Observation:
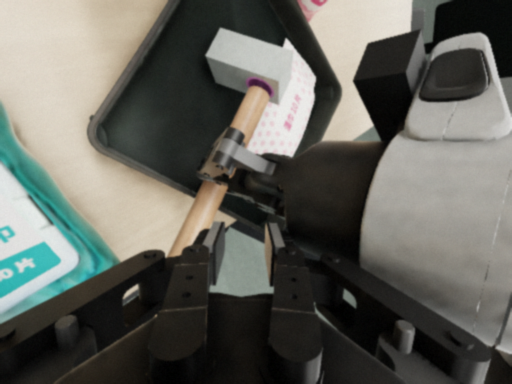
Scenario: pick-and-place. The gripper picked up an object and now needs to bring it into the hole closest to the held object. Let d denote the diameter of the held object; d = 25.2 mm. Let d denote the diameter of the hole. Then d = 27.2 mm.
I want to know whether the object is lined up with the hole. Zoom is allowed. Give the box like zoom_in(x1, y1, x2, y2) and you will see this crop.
zoom_in(210, 50, 310, 150)
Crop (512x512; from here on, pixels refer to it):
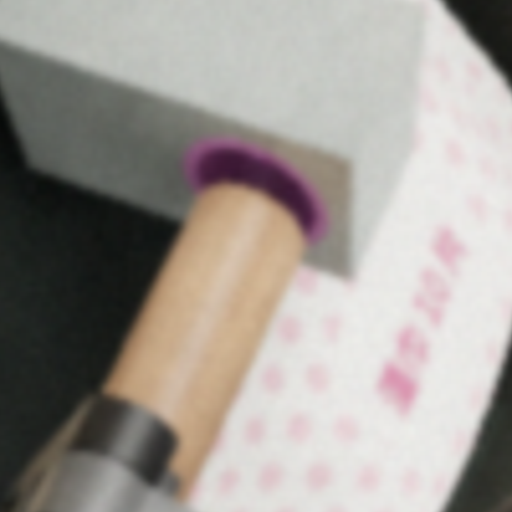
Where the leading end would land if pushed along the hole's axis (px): [258, 210]
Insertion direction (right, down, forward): [0.41, -0.90, 0.15]
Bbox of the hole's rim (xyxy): [196, 148, 316, 238]
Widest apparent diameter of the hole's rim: 133 px
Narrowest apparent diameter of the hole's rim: 69 px
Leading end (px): [253, 220]
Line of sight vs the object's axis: 60°
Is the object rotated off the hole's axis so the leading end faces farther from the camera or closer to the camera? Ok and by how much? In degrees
1° farther
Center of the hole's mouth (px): [255, 195]
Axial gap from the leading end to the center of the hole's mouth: 2.5 mm
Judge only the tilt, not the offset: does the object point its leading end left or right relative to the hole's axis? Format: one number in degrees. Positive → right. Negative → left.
0
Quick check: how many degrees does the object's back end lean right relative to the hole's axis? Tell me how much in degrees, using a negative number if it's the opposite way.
0
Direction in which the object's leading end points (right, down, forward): [0.40, -0.90, 0.17]
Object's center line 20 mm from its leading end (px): [215, 300]
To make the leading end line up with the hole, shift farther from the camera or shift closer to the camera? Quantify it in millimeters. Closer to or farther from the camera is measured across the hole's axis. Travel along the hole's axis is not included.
4.8 mm closer
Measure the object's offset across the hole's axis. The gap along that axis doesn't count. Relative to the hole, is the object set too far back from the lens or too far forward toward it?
Too far back from the lens, 4.8 mm.
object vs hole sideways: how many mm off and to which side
1.8 mm, right
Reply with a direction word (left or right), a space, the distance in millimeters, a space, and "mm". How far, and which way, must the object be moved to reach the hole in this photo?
left 1.8 mm
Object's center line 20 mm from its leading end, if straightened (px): [215, 300]
